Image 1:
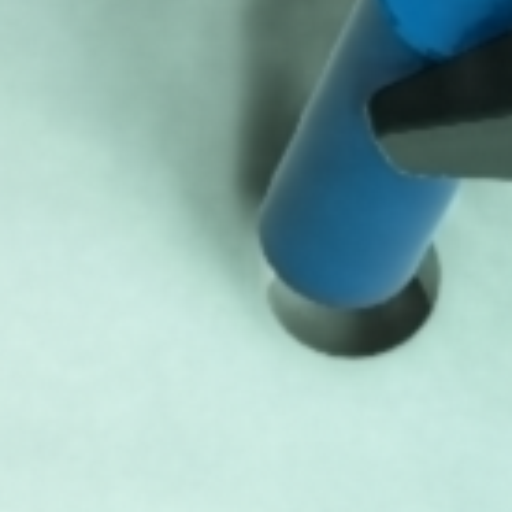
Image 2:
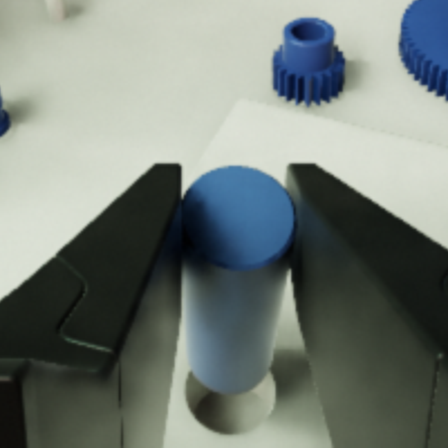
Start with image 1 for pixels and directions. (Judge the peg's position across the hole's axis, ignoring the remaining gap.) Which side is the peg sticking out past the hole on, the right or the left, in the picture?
left
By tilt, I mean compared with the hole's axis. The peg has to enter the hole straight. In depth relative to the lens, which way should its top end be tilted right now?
Toward the lens
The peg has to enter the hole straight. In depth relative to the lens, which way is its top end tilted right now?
Away from the lens
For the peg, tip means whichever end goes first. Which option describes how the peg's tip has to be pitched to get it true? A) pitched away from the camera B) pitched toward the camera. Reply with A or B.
A
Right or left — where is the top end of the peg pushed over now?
It is pushed over to the right.
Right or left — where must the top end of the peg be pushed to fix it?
It must be pushed to the left.
